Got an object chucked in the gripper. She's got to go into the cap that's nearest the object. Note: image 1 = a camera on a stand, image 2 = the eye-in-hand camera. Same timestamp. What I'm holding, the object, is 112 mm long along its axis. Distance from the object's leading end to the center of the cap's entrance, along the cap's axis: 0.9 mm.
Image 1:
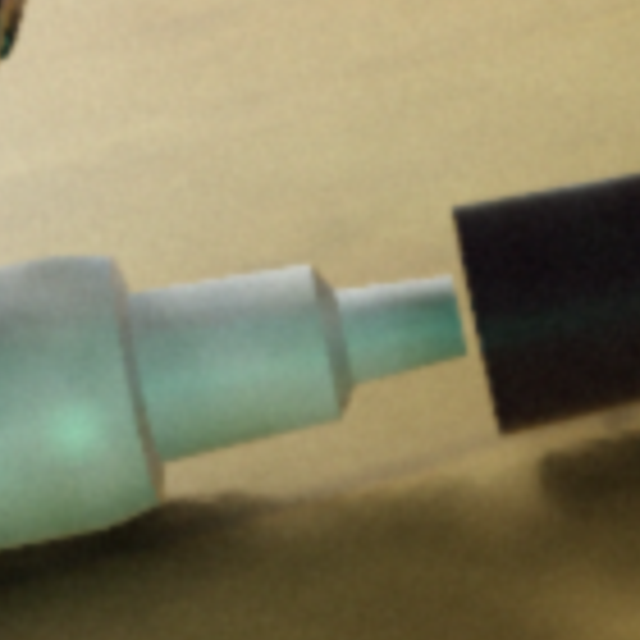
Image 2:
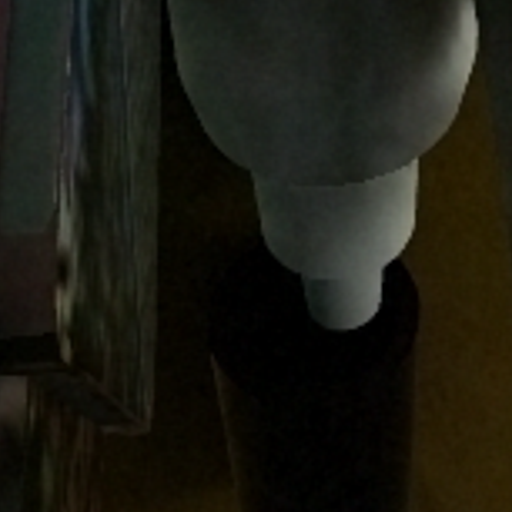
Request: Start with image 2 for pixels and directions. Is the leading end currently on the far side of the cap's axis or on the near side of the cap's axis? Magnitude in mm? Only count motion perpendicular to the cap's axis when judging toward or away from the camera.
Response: 0 mm

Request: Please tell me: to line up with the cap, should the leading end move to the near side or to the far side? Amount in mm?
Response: 0 mm

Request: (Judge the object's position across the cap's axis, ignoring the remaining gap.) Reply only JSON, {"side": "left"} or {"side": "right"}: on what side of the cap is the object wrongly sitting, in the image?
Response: {"side": "right"}
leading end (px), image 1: (459, 315)
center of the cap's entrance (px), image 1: (475, 322)
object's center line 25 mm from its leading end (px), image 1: (63, 395)
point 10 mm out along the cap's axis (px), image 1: (315, 355)
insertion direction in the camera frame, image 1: [0.98, -0.21, -0.05]
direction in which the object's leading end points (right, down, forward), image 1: [0.98, -0.20, -0.03]
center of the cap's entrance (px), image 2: (314, 311)
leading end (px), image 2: (343, 298)
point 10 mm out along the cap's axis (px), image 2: (307, 212)
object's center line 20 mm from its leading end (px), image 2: (331, 87)
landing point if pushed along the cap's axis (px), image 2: (344, 306)
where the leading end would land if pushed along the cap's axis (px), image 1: (473, 312)

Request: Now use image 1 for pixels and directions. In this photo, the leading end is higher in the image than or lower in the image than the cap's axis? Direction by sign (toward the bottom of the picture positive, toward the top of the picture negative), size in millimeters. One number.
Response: -1

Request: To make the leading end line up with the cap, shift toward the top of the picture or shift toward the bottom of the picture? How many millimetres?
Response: down, 1 mm
